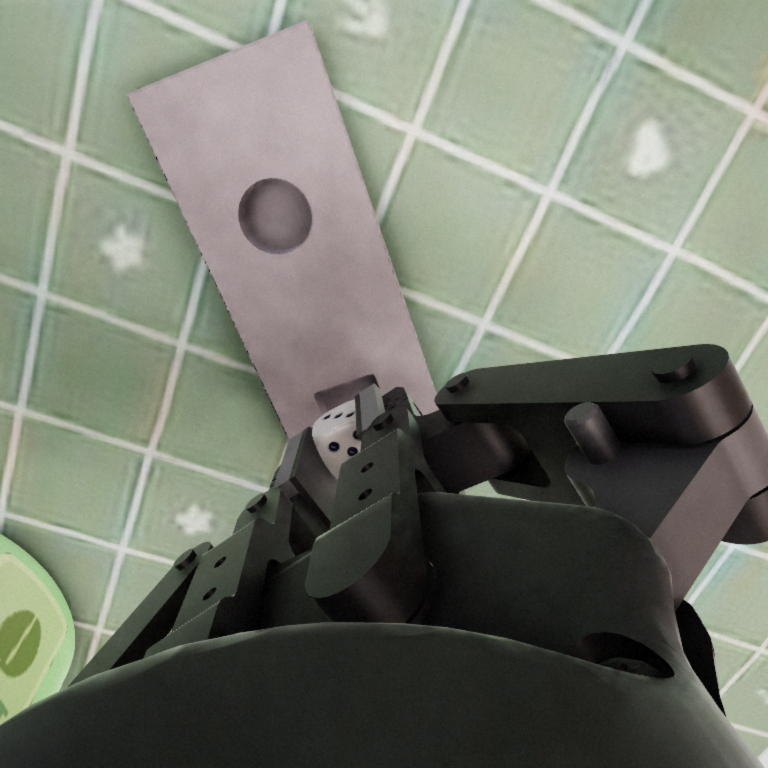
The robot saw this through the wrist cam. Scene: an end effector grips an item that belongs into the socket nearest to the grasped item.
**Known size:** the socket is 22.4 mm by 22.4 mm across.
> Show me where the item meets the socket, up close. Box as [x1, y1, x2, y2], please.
[230, 320, 420, 510]
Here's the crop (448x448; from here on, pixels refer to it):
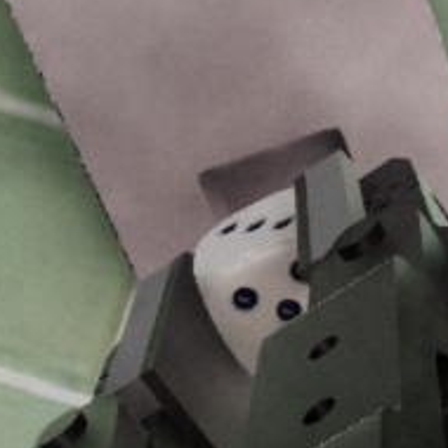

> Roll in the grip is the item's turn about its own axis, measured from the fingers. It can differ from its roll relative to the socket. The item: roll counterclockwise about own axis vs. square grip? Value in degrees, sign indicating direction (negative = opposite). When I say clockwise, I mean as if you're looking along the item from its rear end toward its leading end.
-7

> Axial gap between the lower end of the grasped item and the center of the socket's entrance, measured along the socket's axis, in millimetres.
22 mm

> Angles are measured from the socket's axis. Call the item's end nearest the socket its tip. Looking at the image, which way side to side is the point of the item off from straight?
Left

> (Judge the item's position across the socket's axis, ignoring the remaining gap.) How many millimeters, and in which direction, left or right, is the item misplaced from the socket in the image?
1 mm, left

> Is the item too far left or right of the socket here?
left

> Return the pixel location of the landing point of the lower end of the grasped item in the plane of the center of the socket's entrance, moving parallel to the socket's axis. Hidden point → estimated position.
[289, 188]

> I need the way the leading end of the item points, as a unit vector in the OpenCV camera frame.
[-0.08, -0.30, 0.95]

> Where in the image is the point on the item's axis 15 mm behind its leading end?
[288, 303]

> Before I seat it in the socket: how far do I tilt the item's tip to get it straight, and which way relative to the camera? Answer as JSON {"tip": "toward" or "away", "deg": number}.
{"tip": "toward", "deg": 5}

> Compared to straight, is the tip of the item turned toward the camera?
No

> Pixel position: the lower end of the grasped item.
[284, 256]

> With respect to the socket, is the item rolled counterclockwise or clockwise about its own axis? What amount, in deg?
counterclockwise, 7°

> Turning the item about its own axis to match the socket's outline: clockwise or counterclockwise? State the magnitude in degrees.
clockwise, 7°

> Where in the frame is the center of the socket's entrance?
[293, 215]

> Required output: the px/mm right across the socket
6.7

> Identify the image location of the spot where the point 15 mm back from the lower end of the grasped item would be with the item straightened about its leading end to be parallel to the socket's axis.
[281, 311]

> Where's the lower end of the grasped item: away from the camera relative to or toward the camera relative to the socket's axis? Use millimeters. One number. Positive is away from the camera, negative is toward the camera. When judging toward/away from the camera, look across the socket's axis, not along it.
-4

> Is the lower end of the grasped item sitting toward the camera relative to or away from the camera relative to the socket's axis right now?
toward
